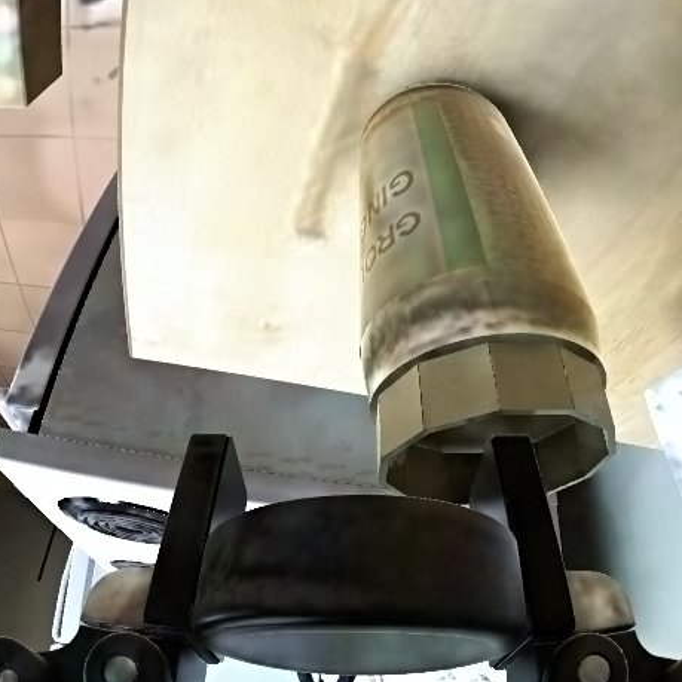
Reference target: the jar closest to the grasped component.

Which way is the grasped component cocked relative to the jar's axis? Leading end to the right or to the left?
left
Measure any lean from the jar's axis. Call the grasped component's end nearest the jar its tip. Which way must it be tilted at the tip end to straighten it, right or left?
right
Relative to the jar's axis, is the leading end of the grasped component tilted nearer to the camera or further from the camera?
further
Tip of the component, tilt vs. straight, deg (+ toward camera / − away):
-11°
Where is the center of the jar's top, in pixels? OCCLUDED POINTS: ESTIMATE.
(498, 469)
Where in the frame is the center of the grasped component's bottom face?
(361, 563)
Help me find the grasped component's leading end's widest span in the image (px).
310
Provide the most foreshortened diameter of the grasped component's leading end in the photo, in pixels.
121
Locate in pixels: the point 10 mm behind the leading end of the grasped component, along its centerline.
(359, 624)
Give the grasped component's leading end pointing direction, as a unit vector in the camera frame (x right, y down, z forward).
[0.07, -0.77, 0.63]
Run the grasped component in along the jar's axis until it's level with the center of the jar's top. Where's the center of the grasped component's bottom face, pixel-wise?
(361, 472)
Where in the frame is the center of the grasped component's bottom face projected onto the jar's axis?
(506, 559)
